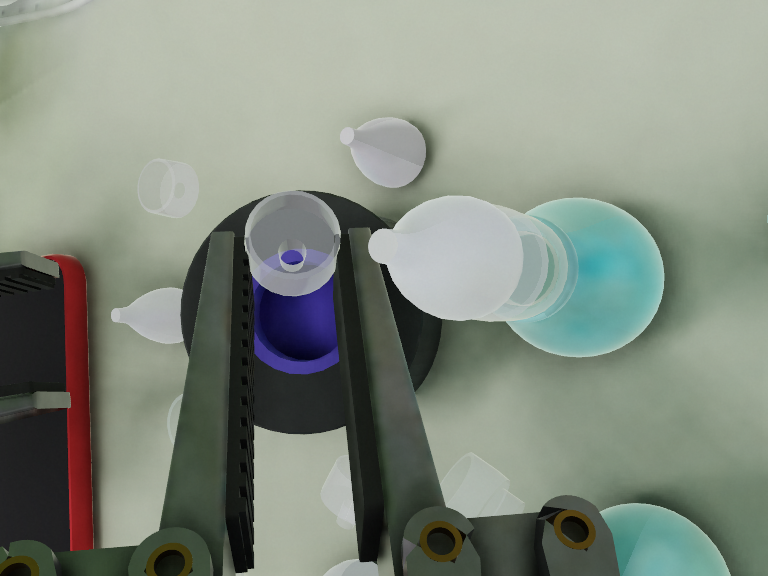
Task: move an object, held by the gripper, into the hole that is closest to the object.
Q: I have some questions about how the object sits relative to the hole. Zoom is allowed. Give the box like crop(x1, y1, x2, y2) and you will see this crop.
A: crop(140, 120, 460, 440)
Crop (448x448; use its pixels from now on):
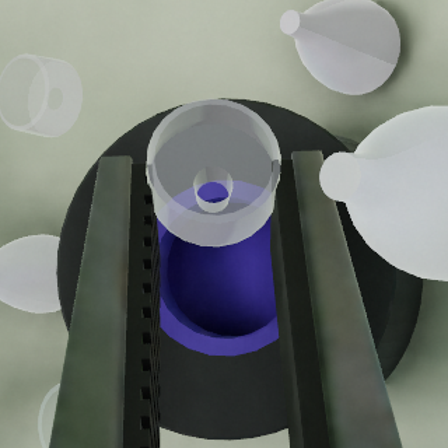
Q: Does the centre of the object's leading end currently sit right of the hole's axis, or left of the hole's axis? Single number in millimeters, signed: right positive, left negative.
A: 0
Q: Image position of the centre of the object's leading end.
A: (212, 197)
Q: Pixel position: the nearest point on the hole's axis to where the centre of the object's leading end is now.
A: (211, 265)
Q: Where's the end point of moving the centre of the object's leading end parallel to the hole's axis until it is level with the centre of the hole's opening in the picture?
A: (226, 205)
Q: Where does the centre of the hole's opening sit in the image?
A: (225, 267)
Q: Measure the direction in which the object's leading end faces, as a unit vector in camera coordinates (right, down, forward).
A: [-0.13, 0.29, 0.95]
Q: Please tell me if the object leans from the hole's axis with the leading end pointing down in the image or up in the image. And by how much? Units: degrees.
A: 13 degrees down
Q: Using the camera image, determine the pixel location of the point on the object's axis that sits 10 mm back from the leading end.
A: (213, 175)
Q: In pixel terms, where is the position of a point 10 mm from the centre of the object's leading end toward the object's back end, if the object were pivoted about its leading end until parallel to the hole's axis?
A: (202, 190)
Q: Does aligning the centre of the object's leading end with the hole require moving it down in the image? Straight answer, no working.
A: Yes
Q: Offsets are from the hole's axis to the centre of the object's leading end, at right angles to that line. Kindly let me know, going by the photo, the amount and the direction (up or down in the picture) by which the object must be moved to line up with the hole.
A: Down, 11 mm
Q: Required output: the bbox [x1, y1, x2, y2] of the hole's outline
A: [155, 197, 295, 338]
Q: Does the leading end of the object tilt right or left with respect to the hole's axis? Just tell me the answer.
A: Left
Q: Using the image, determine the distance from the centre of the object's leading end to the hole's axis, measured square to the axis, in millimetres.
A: 11
